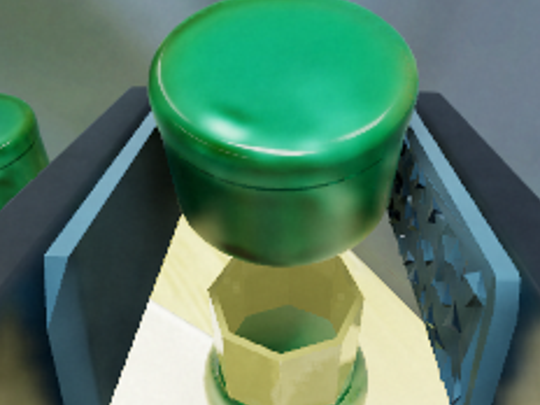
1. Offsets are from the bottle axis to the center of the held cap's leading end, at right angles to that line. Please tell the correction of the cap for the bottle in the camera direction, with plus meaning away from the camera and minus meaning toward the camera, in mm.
-3.8 mm
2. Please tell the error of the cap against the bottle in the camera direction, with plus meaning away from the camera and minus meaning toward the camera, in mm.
+3.8 mm
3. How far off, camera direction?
3.8 mm too far from the camera.
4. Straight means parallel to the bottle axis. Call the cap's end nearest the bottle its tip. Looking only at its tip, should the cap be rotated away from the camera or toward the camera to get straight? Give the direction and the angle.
Toward the camera, 11°
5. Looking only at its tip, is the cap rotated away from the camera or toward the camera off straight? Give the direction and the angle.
Away from the camera, 11°
